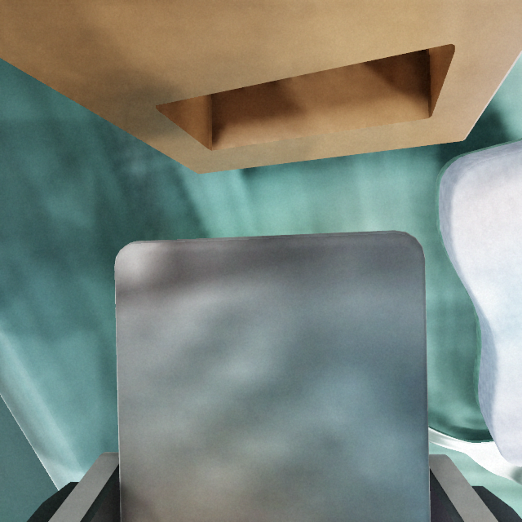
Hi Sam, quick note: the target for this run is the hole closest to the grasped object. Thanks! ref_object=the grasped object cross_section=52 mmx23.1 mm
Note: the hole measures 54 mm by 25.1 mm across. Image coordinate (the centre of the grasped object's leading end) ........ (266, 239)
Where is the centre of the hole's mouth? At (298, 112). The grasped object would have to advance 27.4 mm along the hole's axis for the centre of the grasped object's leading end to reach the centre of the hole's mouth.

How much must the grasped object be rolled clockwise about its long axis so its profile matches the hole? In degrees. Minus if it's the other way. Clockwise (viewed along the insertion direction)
-2

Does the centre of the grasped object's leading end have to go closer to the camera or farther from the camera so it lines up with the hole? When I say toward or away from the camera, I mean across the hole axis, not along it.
farther

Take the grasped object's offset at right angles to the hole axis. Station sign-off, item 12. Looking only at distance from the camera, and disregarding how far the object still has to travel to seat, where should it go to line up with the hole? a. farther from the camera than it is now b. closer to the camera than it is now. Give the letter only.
a

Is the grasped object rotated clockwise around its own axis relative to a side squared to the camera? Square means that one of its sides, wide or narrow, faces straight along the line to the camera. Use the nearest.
no

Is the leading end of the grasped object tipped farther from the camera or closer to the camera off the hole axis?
closer

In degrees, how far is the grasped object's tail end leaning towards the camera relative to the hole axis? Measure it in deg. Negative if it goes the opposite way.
-3

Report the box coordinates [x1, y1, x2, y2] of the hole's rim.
[152, 42, 458, 150]

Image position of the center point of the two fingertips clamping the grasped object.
(271, 504)

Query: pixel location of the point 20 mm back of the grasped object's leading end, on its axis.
(268, 343)

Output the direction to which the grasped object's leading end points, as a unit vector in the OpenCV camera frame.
[-0.02, -1.00, 0.00]

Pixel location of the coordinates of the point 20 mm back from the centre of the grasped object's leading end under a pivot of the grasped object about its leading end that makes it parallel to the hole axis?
(268, 344)

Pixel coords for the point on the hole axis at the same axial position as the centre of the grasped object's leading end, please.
(300, 241)

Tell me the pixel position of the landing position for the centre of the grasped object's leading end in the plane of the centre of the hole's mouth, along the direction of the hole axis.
(264, 100)
